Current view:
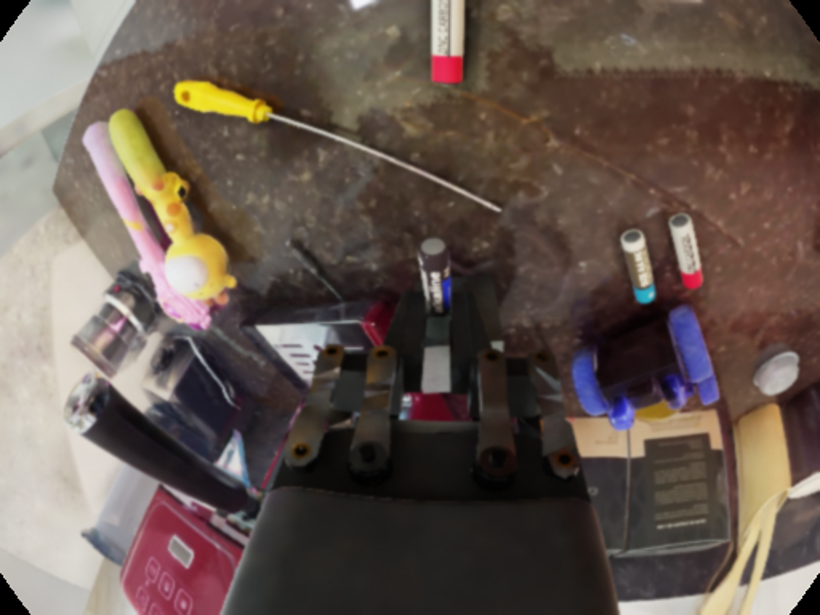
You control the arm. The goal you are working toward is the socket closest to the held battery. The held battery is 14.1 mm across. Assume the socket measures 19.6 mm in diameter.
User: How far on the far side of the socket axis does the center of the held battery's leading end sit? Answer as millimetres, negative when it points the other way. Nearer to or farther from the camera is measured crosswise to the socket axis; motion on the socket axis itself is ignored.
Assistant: +3

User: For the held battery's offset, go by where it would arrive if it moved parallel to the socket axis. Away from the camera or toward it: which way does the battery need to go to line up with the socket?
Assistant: toward

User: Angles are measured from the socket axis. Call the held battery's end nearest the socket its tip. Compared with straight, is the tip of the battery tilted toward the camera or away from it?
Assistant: The tip is tilted 11° away from the camera.

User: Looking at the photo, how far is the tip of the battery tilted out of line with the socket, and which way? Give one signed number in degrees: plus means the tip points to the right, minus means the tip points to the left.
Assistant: -3°

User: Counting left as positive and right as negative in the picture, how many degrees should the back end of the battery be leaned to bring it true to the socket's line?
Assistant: 3°
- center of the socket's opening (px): (439, 325)
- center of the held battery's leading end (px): (439, 309)
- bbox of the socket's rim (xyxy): [422, 313, 456, 338]
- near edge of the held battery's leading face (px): (441, 319)
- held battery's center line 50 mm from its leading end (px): (432, 246)
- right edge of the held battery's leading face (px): (451, 307)
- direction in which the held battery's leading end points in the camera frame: [0.13, 0.57, 0.81]
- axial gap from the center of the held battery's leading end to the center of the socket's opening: 10 mm
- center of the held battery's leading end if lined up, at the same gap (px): (437, 313)
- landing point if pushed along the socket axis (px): (442, 321)
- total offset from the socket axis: 4 mm
